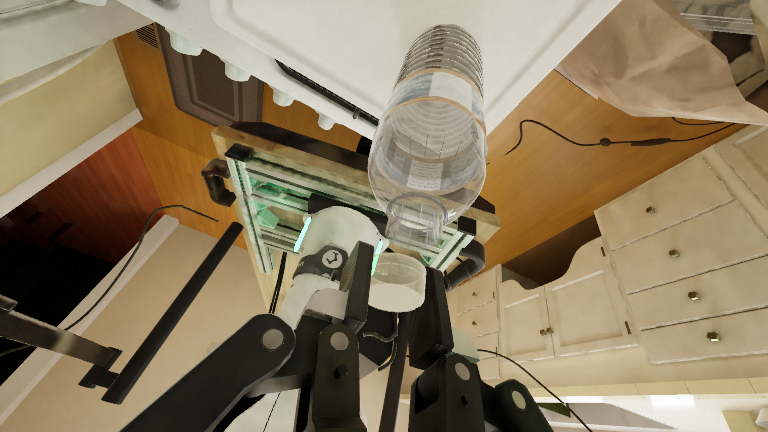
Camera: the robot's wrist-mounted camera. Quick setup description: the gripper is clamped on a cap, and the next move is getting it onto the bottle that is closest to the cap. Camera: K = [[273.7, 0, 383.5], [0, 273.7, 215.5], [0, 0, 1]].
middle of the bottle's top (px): (413, 235)
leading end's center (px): (394, 270)
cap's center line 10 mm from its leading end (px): (392, 291)
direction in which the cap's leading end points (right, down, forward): [0.12, -0.74, 0.66]
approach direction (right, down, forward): [0.21, -0.74, 0.64]
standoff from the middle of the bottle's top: 12.8 mm
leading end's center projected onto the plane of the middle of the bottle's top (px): (399, 246)
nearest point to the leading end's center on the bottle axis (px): (408, 259)

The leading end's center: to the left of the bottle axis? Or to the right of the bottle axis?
left

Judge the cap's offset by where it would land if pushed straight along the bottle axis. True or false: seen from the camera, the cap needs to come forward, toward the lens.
True

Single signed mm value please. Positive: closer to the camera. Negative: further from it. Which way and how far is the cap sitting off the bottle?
-10.9
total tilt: 5°
